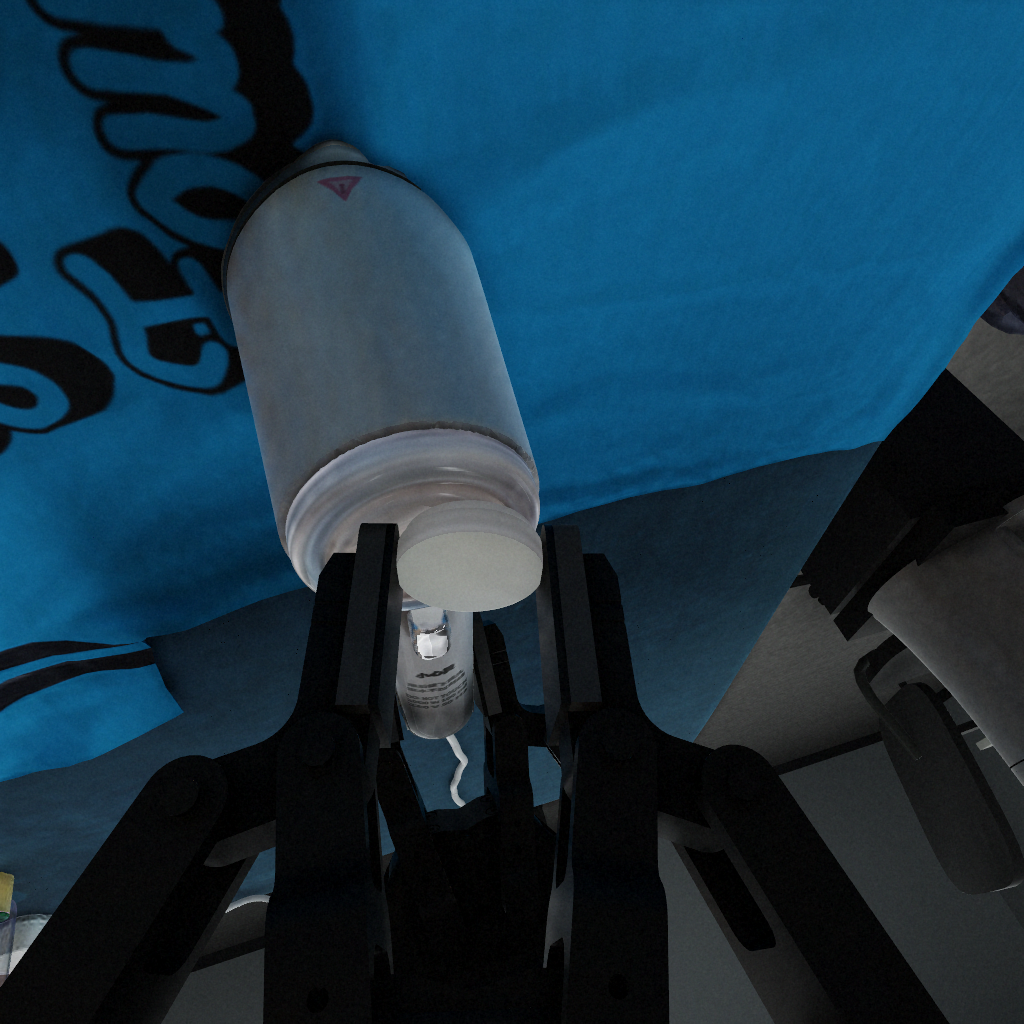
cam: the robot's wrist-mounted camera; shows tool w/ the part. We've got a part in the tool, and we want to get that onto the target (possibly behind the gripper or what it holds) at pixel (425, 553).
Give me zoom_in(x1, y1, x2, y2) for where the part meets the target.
zoom_in(200, 200, 680, 680)
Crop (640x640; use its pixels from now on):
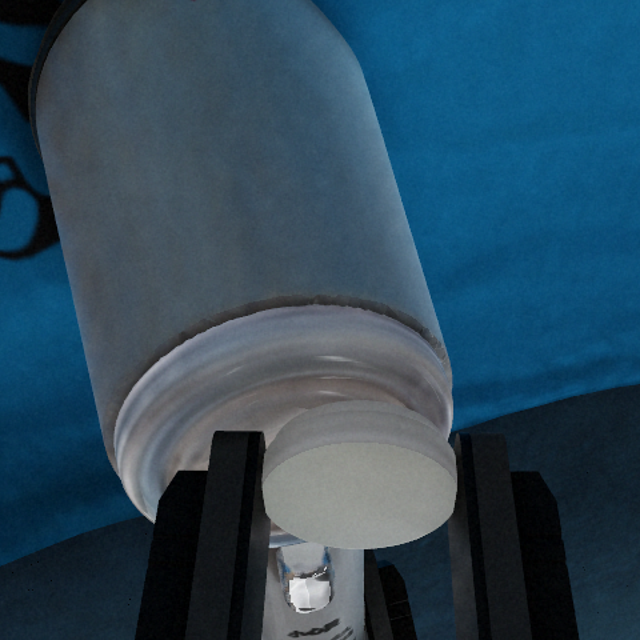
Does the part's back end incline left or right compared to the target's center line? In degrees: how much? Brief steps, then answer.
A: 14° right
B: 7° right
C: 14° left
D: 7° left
Leading end at (360, 455)
10 mm back along its center line: (360, 510)
If it were straight, that would be at (377, 508)
The difference has a component of 17.0 px left
At about 6.75 px/mm, that's 17.0 / 6.75 = 2.5 mm
Its back end leans asin(2.5 / 10) = 14° that way, so its leading end points right
Answer: C
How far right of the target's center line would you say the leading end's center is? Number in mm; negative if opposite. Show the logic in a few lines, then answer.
Leading end at (360, 455), target at (300, 471)
Gap along the axis ≈ 4.6 mm
Pushed straight on, it lands at (353, 432)
Its miss has a component of 61.2 px right
Scale that way ≈ 6.25 px/mm
Offset = 61.2 / 6.25 = 9.8 mm
Answer: +9.8
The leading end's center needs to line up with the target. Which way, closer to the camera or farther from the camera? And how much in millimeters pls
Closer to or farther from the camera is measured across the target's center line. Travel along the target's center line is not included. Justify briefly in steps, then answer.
Leading end at (360, 455), target at (300, 471)
Gap along the axis ≈ 4.6 mm
Pushed straight on, it lands at (353, 432)
Its miss has a component of 23.0 px closer to the camera
Scale that way ≈ 3.59 px/mm
Offset = 23.0 / 3.59 = 6.4 mm
Answer: farther, 6.4 mm
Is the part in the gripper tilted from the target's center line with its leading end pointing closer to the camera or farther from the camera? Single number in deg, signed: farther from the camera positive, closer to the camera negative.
+2
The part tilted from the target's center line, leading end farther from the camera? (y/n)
yes
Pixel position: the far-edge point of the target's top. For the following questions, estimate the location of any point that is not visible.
(321, 530)
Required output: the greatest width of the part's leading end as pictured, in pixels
177 px
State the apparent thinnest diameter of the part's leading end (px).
103 px
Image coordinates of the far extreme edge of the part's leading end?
(370, 502)
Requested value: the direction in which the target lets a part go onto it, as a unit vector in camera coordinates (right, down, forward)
[-0.29, -0.76, 0.58]
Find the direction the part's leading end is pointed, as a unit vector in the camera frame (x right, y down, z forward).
[-0.04, -0.79, 0.62]
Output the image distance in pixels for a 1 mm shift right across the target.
6.2
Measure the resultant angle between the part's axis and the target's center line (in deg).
15°
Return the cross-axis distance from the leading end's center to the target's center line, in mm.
11.7 mm
